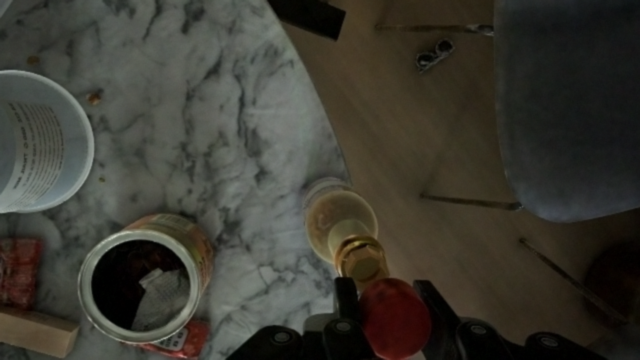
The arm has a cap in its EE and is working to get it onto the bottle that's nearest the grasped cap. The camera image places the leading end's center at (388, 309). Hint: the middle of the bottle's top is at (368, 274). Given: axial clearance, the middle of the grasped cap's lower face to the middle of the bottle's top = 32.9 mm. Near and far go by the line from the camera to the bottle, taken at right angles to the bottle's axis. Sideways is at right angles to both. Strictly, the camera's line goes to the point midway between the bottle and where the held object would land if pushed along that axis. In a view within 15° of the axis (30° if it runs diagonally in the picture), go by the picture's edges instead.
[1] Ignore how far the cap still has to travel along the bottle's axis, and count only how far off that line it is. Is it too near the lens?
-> No

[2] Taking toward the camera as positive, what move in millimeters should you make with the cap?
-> 1.8 mm

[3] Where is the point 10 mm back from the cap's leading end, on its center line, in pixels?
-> (395, 322)

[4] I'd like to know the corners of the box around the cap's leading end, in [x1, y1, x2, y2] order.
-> [356, 277, 420, 339]

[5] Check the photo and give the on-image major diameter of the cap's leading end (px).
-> 65 px

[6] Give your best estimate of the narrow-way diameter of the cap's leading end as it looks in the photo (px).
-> 61 px

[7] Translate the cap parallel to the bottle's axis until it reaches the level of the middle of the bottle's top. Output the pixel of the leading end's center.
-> (370, 277)

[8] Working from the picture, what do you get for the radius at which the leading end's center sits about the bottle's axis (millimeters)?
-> 1.8 mm
